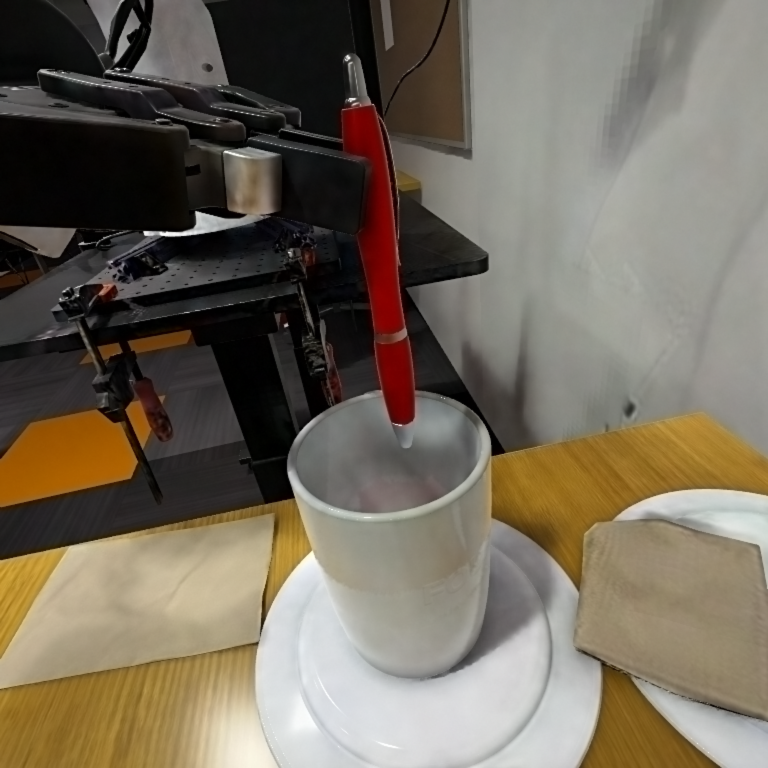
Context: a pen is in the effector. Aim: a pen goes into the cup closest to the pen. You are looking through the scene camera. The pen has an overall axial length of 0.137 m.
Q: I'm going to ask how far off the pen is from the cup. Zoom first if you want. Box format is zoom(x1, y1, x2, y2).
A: zoom(170, 250, 590, 670)
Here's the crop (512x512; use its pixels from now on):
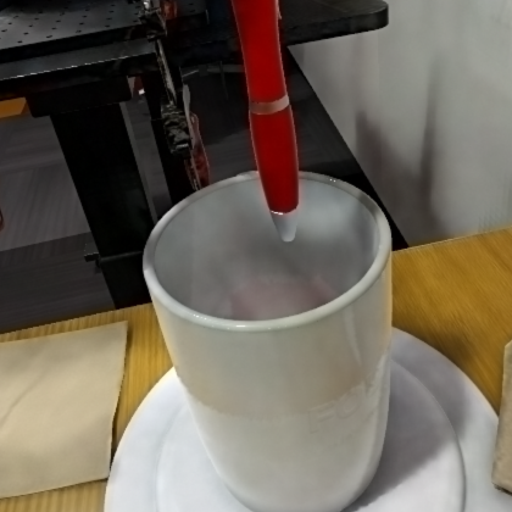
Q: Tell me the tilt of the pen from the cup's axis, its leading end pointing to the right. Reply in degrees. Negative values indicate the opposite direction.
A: 1
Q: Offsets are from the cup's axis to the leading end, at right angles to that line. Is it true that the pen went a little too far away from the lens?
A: No
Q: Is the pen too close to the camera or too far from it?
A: Too close
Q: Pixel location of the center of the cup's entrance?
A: (265, 234)
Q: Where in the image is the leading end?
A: (288, 238)
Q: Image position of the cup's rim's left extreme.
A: (152, 250)
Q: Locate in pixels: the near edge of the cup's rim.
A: (274, 318)
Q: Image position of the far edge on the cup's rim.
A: (258, 175)
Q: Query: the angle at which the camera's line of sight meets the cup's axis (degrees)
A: 53 deg
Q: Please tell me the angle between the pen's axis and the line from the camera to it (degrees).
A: 52 deg
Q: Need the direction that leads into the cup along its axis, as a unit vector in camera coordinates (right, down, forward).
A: [0.13, 0.86, 0.50]
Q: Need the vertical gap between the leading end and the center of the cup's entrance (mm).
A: 3.8 mm
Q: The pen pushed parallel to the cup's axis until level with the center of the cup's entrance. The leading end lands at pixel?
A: (289, 247)
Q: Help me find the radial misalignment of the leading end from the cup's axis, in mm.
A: 12.0 mm
